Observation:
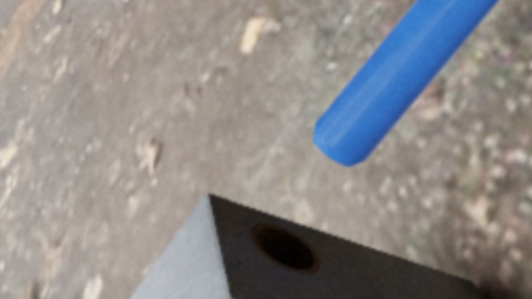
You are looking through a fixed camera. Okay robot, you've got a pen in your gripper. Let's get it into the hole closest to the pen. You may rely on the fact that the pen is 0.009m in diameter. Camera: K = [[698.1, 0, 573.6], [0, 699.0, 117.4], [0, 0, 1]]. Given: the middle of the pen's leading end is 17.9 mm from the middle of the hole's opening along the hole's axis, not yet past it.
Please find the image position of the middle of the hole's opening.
(286, 248)
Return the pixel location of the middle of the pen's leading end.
(332, 151)
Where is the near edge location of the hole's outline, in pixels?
(277, 261)
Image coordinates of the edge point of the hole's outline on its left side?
(257, 230)
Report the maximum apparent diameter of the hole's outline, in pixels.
65
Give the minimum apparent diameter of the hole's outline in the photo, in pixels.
30
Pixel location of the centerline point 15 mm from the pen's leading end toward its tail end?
(396, 74)
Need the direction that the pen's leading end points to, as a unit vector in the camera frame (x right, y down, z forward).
[-0.64, 0.76, 0.04]
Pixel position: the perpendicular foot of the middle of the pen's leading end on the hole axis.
(352, 158)
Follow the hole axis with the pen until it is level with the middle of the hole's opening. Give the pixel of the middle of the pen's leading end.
(264, 244)
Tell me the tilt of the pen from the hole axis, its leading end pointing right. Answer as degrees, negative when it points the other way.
-3.2
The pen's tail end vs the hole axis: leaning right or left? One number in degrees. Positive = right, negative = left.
3.2
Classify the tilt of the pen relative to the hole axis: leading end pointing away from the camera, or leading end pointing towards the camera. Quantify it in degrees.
2.1 deg towards
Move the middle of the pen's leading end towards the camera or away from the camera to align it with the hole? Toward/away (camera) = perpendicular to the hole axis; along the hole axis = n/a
away
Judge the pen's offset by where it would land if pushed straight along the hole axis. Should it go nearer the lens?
No
